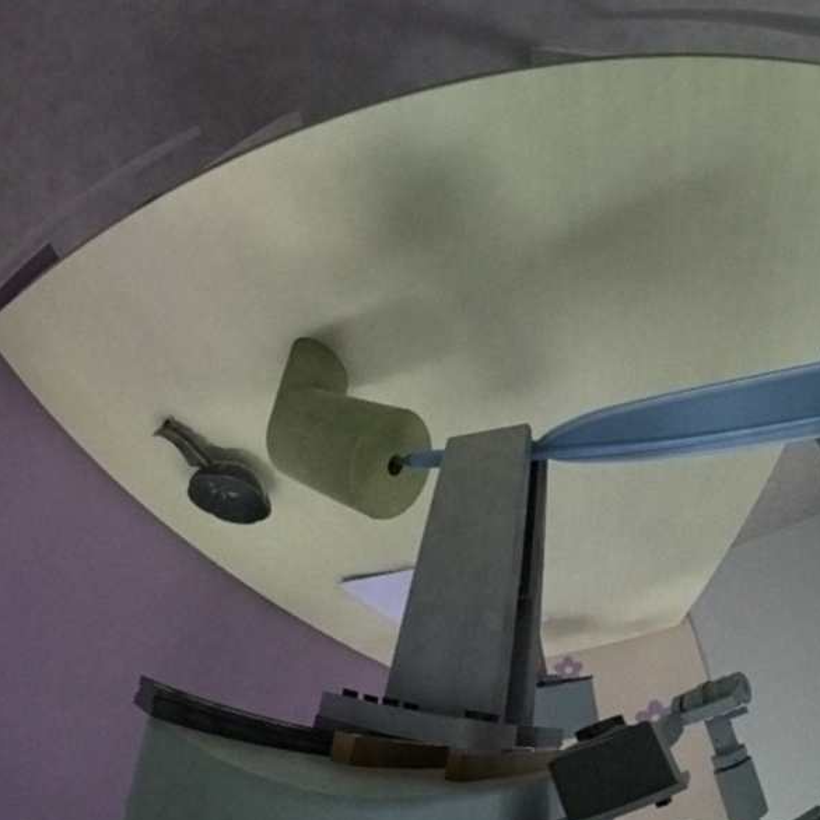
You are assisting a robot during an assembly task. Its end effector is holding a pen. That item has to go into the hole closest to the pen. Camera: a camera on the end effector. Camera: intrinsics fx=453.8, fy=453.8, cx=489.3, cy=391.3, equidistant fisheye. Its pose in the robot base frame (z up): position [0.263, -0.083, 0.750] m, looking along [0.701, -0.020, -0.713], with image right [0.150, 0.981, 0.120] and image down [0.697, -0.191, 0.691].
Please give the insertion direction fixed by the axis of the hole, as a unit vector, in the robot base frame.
[0.16, -0.81, -0.57]
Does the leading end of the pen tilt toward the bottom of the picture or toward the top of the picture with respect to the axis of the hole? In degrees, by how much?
down, 17°
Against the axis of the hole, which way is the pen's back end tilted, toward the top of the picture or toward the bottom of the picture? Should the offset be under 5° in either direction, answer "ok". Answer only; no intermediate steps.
up
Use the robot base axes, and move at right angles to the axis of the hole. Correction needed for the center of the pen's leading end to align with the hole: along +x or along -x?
+x
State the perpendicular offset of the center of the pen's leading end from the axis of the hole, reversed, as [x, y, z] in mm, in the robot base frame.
[2.5, 0.2, 0.5]
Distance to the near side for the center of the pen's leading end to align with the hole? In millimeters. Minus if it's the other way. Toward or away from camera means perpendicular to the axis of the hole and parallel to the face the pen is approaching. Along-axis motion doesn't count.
-2.1
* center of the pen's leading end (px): [395, 461]
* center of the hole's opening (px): [395, 465]
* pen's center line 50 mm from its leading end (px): [511, 451]
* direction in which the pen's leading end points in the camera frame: [-0.88, 0.15, 0.45]
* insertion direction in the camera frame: [-0.84, -0.13, 0.53]
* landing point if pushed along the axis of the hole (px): [393, 461]
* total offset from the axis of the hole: 2.6 mm
